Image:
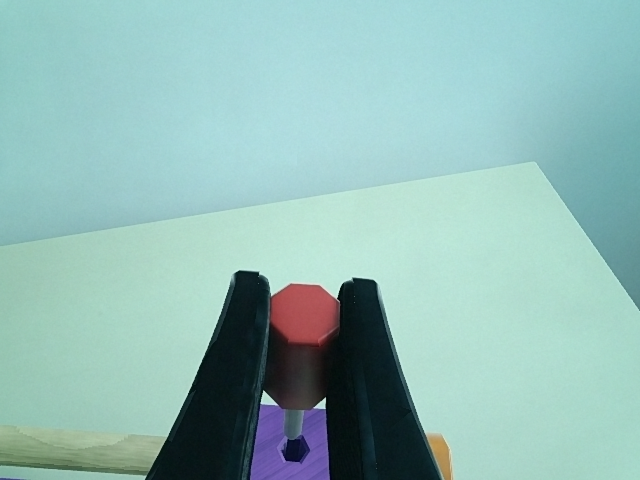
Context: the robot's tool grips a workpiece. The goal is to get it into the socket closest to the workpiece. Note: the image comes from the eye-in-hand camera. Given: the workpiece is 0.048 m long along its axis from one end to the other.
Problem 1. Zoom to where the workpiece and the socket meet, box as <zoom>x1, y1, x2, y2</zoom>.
<zoom>220, 310, 390, 480</zoom>
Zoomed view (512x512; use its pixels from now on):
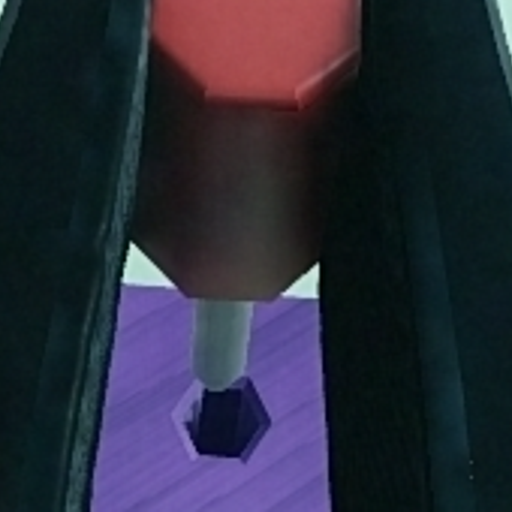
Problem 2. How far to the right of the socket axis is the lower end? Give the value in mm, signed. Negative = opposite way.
-0.9
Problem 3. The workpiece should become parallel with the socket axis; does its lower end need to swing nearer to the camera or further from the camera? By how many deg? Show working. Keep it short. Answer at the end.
Lower end at [215, 379]
30 mm back along its center line: [237, 168]
If it were straight, that would be at [242, 198]
The difference has a component of 28.7 px further from the camera
At about 14.48 px/mm, that's 28.7 / 14.48 = 2.0 mm
Its top leans asin(2.0 / 30) = 4° that way, so its lower end points nearer to the camera
=> further, 4 degrees
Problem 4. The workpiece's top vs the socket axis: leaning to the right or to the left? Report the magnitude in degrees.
left, 1 degree
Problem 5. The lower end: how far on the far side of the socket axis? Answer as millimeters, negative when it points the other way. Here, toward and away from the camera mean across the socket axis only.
-1.8
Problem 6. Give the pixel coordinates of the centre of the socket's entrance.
[221, 418]
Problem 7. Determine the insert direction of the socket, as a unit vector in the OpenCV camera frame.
[-0.09, 0.62, 0.78]
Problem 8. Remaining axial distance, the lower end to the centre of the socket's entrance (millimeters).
12.5 mm
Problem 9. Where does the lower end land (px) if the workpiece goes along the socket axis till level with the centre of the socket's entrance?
[207, 438]
